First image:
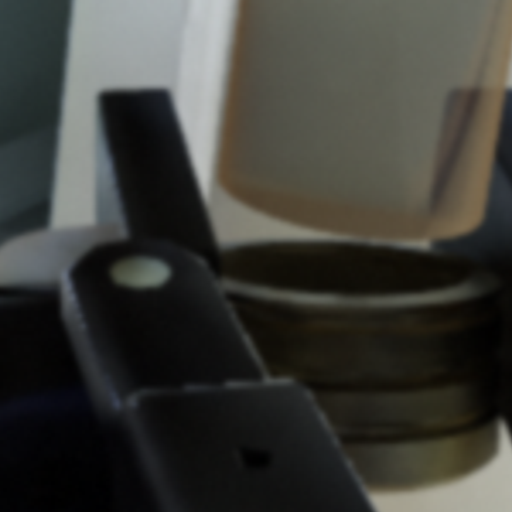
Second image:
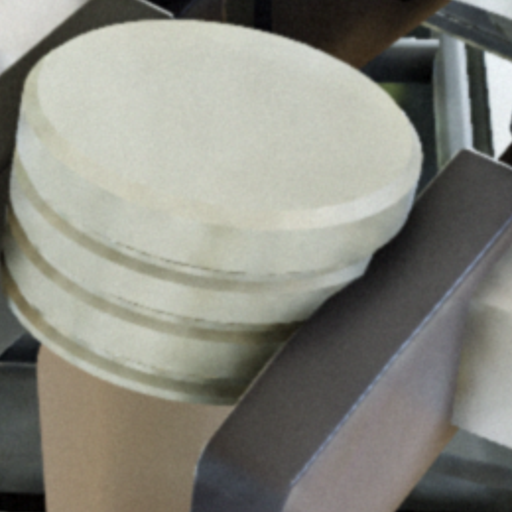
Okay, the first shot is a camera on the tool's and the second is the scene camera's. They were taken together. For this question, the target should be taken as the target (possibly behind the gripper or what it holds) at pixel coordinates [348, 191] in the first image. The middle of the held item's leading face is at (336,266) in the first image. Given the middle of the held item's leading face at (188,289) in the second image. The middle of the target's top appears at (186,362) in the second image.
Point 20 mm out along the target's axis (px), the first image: (319,385)
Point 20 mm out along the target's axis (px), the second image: (185,168)
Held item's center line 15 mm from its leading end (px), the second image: (220,129)
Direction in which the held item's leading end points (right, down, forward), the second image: [-0.12, 0.84, 0.53]
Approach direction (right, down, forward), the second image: [0.06, 0.79, 0.61]
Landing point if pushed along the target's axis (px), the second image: (188,357)
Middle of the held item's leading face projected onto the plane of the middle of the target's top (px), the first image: (347,194)
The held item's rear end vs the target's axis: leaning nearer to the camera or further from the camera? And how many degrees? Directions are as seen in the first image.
Nearer, 9.0°
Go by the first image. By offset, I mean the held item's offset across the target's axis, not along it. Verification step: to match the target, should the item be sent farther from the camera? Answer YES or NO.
YES
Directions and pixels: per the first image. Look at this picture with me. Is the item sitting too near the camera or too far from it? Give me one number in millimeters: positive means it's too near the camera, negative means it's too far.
+0.7 mm
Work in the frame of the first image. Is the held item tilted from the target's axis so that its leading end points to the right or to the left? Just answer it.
Left
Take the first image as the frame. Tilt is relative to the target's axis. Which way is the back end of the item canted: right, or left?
It's canted right.
